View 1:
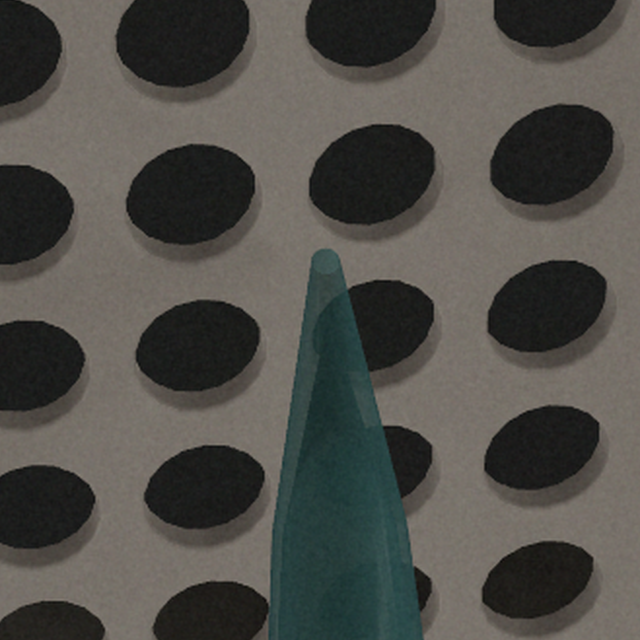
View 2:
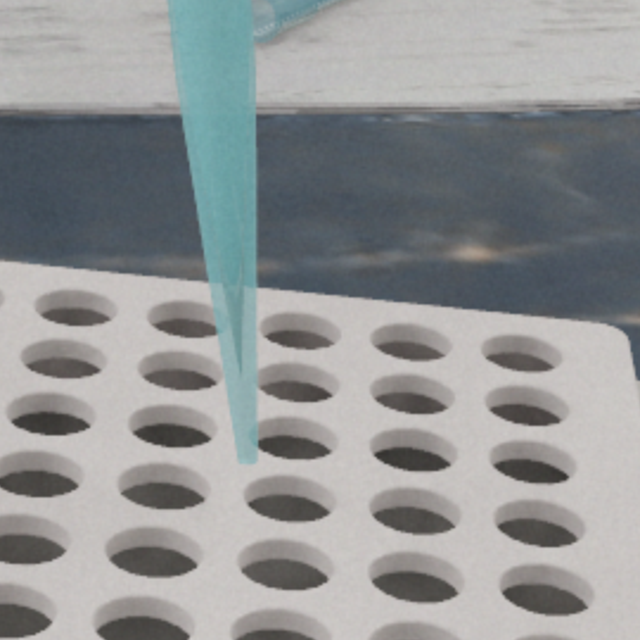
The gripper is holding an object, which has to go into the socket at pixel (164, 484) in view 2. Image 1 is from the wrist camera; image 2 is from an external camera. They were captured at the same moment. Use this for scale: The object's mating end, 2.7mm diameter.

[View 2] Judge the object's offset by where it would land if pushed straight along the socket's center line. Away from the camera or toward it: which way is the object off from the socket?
toward
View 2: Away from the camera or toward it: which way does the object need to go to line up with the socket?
away
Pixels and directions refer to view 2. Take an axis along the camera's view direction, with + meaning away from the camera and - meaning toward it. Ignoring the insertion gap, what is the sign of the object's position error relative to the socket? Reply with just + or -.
-
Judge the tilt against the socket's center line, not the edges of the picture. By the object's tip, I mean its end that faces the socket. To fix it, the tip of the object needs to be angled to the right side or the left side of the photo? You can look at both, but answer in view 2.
It needs to be angled to the left side.
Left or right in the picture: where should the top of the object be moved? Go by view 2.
Right
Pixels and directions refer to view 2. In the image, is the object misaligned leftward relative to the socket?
No
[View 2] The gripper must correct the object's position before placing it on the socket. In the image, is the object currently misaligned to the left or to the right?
To the right
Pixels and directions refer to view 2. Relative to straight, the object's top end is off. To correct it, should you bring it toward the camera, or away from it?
toward
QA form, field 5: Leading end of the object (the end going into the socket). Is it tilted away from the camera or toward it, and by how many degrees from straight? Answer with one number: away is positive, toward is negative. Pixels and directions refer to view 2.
-9°
